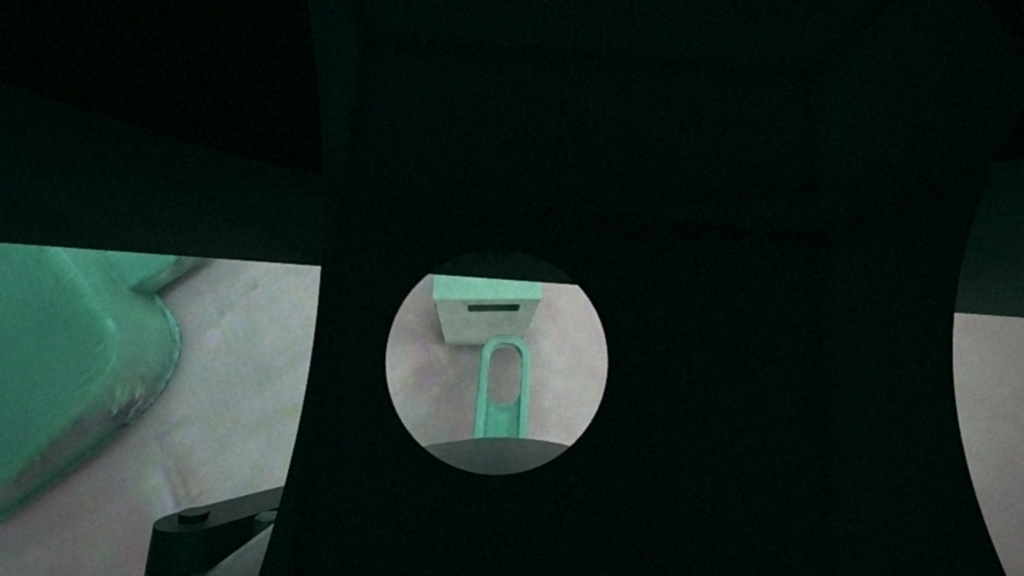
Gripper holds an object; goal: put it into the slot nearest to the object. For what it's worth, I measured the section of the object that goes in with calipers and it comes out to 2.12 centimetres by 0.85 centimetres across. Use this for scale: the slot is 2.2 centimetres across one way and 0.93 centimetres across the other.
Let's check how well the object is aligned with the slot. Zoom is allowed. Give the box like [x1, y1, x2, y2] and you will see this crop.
[430, 290, 620, 480]
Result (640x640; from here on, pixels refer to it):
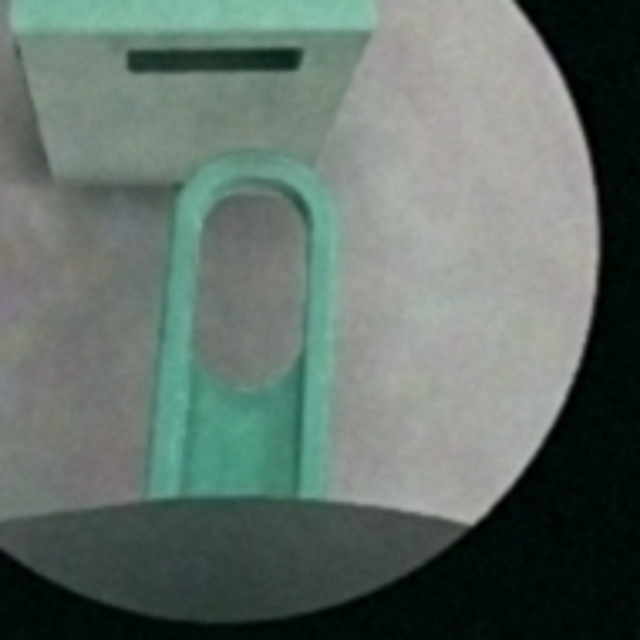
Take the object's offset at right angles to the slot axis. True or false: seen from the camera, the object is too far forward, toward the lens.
False
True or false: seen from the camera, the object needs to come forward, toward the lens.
True
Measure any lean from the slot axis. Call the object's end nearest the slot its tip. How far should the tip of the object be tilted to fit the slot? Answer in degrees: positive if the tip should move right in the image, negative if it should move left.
-6°
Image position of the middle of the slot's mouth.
(214, 60)
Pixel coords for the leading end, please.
(258, 156)
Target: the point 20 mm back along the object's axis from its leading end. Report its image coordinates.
(247, 313)
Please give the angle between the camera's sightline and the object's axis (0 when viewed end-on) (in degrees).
76
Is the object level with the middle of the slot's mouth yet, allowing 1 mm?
no
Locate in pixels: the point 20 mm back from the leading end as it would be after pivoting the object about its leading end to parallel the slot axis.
(263, 313)
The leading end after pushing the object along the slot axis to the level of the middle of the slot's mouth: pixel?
(256, 81)
